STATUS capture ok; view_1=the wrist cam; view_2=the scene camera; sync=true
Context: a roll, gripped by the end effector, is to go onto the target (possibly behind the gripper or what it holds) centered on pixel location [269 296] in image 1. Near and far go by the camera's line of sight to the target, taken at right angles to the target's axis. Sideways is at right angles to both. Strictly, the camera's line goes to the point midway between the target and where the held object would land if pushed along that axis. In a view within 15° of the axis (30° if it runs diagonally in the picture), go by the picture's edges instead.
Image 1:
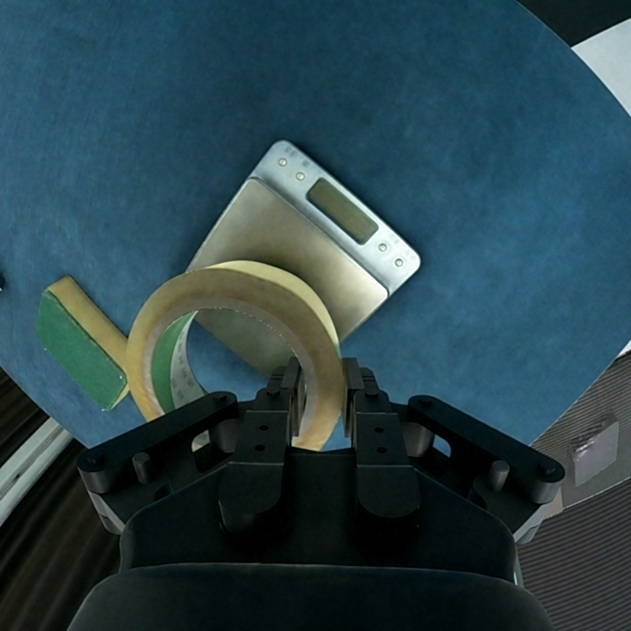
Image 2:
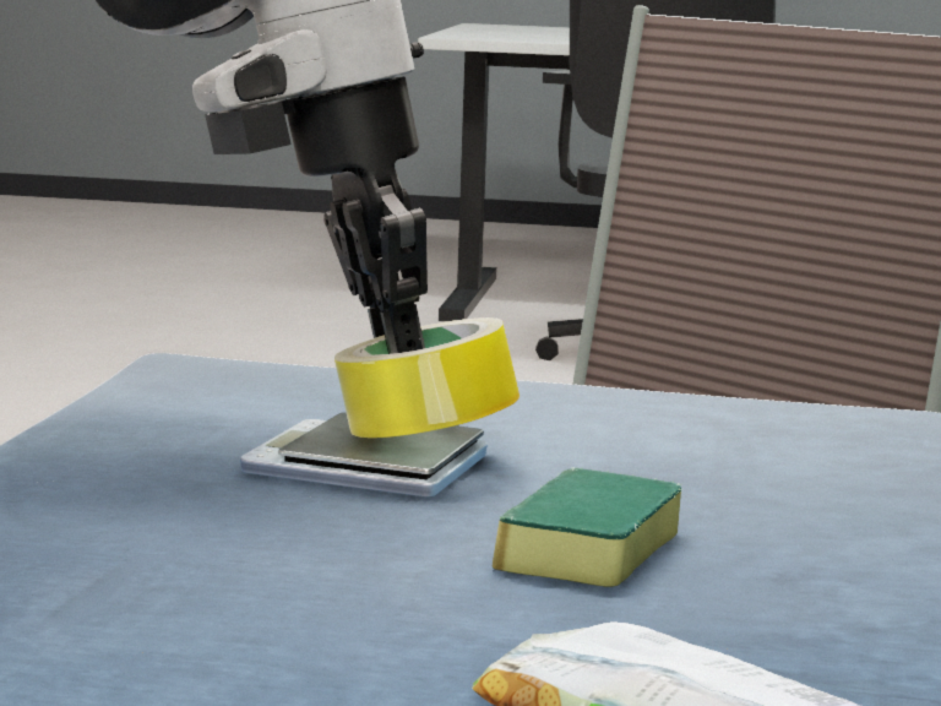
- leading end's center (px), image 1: [246, 354]
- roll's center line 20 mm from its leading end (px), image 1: [237, 367]
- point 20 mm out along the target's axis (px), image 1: [257, 310]
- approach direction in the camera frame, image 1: [0.16, -0.41, 0.90]
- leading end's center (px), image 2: [435, 413]
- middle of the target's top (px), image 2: [383, 438]
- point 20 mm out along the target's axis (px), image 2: [384, 406]
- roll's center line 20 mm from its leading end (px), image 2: [429, 381]
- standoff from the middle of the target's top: 17.0 mm
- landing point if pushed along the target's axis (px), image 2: [435, 440]
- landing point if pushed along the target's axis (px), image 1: [255, 339]

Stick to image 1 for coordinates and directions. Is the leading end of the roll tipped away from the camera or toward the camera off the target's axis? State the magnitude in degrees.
14 deg away

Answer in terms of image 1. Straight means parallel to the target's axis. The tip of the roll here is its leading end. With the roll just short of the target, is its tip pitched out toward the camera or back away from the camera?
Back away from the camera

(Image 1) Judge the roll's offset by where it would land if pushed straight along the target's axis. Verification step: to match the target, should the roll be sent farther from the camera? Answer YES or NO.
NO
